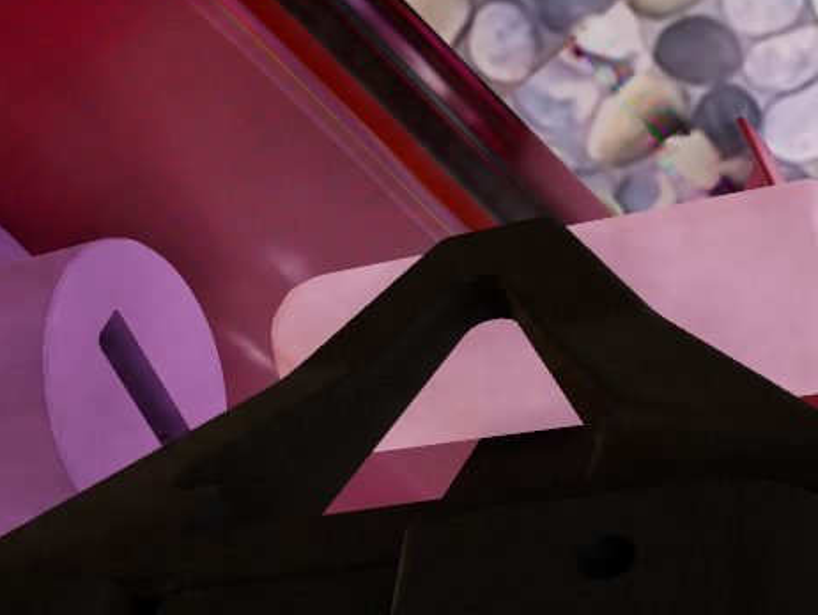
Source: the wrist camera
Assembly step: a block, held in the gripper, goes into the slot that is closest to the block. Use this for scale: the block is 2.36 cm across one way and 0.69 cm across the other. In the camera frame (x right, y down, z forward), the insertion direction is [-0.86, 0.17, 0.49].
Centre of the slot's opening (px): (146, 388)
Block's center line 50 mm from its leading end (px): (683, 310)
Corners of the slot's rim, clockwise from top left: (116, 307), (192, 432), (175, 467), (95, 340)
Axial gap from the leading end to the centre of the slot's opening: 27.3 mm
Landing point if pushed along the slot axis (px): (117, 405)
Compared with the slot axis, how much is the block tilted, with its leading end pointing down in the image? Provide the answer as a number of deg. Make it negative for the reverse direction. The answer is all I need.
-1
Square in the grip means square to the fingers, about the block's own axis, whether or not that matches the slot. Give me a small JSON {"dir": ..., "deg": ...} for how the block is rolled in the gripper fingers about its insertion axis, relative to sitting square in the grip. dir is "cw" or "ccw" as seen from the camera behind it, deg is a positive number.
{"dir": "cw", "deg": 7}
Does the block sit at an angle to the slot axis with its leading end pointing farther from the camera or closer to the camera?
Closer
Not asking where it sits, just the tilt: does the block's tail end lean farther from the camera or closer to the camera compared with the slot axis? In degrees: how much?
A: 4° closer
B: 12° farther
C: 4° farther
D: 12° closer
C
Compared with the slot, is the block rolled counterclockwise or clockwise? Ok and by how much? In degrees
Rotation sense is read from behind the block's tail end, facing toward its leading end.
Clockwise, 7°
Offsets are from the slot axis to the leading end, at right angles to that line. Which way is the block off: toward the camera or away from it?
Toward the camera, 7.7 mm.
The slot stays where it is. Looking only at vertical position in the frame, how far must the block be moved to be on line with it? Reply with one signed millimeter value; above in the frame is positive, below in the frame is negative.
+1.7 mm
